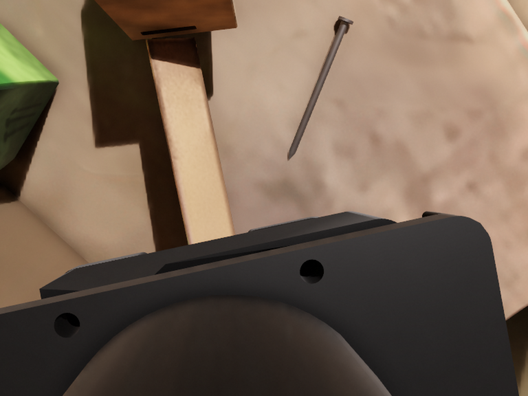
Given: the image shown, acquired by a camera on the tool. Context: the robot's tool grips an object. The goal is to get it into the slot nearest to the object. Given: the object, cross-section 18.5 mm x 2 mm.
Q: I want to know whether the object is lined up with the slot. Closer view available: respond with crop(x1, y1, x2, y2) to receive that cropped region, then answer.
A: crop(60, 0, 330, 270)
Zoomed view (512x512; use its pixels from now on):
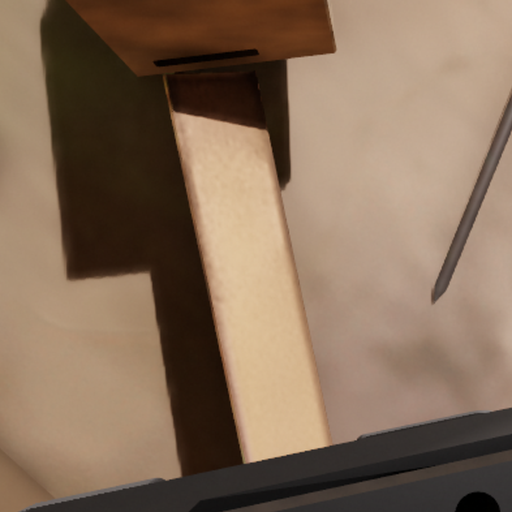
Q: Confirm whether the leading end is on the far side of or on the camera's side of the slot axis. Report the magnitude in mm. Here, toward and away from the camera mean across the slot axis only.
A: 0 mm
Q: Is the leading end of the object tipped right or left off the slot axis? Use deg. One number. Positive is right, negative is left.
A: -5
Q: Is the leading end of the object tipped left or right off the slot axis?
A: left
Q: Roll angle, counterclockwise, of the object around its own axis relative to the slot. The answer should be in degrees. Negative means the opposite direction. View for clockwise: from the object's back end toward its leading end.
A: -29
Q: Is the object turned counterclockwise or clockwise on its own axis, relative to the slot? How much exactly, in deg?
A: 29° clockwise
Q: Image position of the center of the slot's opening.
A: (206, 58)
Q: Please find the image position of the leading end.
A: (210, 73)
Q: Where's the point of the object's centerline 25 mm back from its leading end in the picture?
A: (236, 200)
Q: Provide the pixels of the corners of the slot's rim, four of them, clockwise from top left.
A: (151, 61), (256, 48), (259, 55), (157, 67)
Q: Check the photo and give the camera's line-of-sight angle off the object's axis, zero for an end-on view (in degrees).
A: 71
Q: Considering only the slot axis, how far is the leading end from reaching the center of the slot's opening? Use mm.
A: 3 mm
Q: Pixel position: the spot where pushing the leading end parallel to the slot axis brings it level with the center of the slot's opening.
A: (208, 57)
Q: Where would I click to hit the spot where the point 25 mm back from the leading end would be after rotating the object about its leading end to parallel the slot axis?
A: (225, 202)
